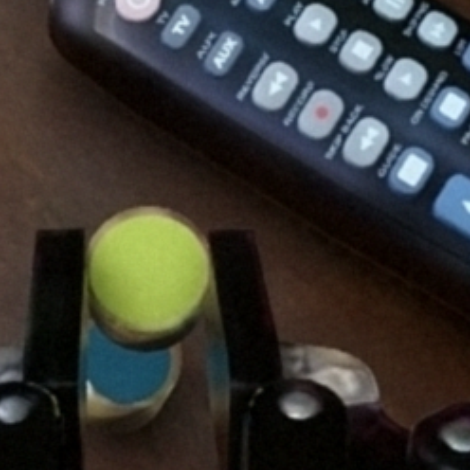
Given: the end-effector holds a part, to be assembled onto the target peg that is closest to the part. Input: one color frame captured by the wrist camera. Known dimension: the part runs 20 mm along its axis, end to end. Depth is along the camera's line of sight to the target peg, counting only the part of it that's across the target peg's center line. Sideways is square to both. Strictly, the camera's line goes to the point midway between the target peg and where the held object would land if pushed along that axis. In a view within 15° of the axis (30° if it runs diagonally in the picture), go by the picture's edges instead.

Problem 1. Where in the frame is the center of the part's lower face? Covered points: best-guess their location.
(146, 294)

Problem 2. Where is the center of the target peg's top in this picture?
(130, 353)

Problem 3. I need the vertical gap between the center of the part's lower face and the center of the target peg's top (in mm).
21 mm

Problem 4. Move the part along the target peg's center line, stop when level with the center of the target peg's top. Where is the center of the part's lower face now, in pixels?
(126, 339)

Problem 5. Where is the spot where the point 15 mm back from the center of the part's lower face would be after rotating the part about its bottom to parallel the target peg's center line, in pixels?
(161, 257)

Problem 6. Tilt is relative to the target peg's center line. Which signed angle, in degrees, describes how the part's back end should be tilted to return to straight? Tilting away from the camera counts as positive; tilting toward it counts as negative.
+12°

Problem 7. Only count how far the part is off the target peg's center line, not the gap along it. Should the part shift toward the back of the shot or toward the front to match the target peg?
Toward the front

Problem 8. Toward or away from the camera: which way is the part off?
Away from the camera
